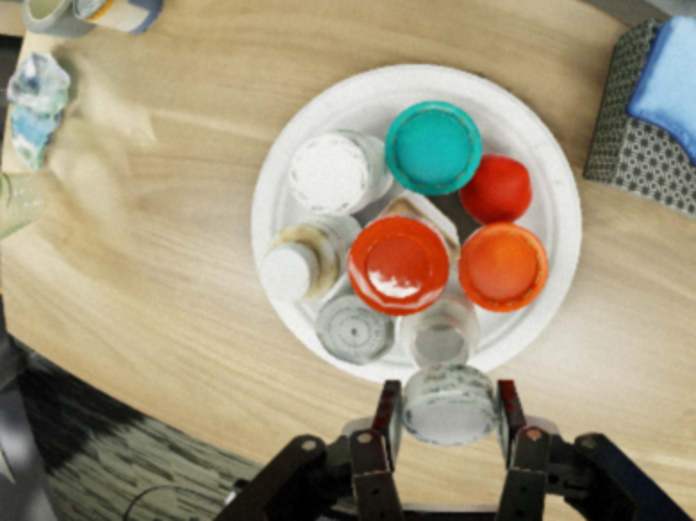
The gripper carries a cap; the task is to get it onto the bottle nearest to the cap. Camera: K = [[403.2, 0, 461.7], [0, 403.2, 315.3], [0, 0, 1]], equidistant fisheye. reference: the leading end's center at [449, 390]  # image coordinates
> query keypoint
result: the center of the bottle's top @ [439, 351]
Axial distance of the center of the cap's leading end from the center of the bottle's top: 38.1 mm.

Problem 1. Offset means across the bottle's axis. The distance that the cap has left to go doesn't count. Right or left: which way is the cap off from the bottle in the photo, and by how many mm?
Right, 4 mm
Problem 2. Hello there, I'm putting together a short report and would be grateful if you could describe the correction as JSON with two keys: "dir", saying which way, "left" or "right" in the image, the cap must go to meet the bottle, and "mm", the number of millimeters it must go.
{"dir": "left", "mm": 4}
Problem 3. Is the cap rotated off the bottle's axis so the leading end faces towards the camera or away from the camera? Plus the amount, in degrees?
19 degrees towards
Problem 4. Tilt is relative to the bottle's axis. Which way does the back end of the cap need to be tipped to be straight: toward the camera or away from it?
The back end needs to be tipped toward the camera.
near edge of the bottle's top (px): [438, 323]
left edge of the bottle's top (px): [408, 351]
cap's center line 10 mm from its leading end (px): [449, 409]
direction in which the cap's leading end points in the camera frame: [-0.04, -0.65, 0.76]
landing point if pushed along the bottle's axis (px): [447, 351]
